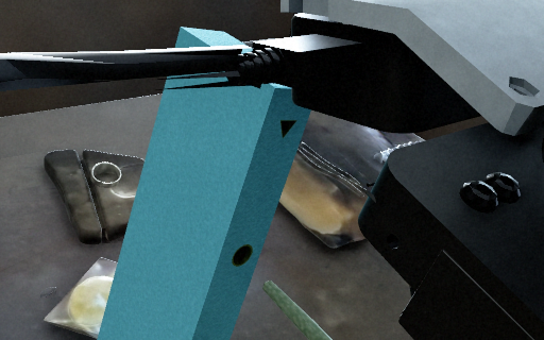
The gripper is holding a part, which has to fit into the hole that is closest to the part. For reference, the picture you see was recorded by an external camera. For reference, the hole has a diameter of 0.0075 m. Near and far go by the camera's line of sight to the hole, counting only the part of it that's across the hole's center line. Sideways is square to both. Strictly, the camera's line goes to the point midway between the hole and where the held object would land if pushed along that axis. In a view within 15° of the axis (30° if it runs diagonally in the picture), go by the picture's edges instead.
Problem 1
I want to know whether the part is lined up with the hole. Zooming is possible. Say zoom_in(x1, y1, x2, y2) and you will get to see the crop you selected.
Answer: zoom_in(220, 220, 330, 330)
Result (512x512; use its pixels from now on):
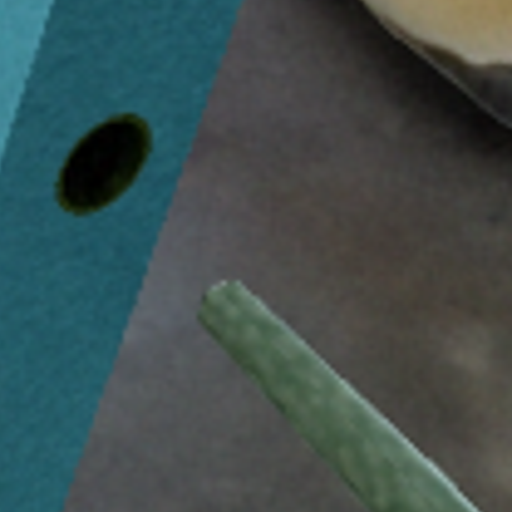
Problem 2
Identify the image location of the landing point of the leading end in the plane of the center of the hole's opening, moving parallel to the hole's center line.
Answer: (96, 188)
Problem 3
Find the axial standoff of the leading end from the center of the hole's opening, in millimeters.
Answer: 13.4
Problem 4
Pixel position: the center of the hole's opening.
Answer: (104, 164)
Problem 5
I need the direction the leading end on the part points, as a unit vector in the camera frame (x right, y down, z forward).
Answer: [-0.61, -0.52, 0.60]
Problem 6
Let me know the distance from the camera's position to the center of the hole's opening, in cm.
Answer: 23.8 cm
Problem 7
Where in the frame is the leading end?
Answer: (212, 296)
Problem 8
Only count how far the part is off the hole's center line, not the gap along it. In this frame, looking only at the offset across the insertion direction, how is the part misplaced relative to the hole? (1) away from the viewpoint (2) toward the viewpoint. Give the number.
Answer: 1
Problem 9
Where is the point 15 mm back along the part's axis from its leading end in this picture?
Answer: (347, 434)
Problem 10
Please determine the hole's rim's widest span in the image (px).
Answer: 105
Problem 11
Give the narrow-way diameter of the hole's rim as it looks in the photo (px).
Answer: 60
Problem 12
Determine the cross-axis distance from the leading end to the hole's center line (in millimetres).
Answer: 2.1
